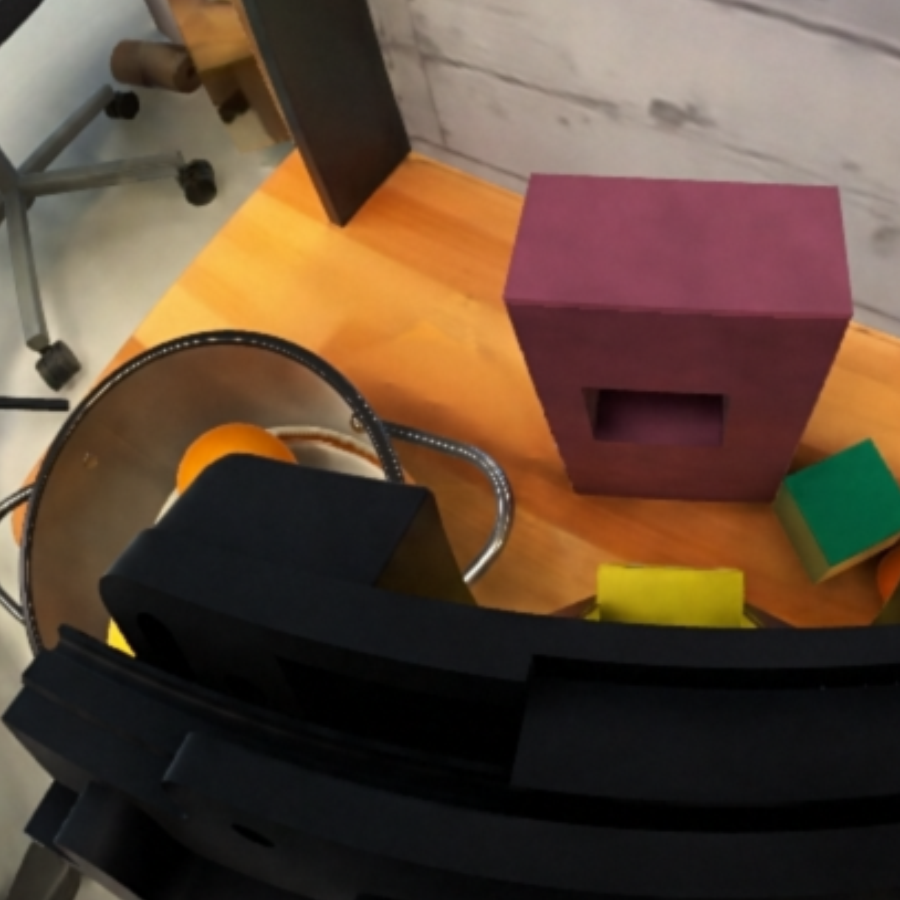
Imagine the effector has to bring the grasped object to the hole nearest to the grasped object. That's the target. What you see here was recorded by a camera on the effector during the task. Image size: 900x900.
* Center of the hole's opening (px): (656, 420)
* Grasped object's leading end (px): (673, 567)
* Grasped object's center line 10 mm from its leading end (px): (671, 610)
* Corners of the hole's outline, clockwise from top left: (581, 387), (731, 394), (721, 447), (594, 440)
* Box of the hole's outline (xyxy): [581, 387, 731, 447]
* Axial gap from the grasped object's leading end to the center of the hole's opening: 0.035 m
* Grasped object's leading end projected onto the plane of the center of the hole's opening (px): (680, 425)
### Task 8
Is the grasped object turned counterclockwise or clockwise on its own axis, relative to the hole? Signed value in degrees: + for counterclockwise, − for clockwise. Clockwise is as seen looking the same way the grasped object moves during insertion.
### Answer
1.4
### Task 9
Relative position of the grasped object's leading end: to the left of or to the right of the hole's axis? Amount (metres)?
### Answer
Right, 0.006 m
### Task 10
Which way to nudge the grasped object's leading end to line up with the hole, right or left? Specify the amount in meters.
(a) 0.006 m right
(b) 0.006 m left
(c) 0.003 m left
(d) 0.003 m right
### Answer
b
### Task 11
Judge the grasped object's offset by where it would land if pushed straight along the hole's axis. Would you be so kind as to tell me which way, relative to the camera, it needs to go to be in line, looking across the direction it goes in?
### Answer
Toward the camera
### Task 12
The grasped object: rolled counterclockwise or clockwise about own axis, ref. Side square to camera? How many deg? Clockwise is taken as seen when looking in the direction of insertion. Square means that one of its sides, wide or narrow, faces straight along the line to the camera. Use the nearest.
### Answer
Counterclockwise, 1.7°
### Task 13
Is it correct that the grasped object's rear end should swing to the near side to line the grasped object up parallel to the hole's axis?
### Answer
Yes
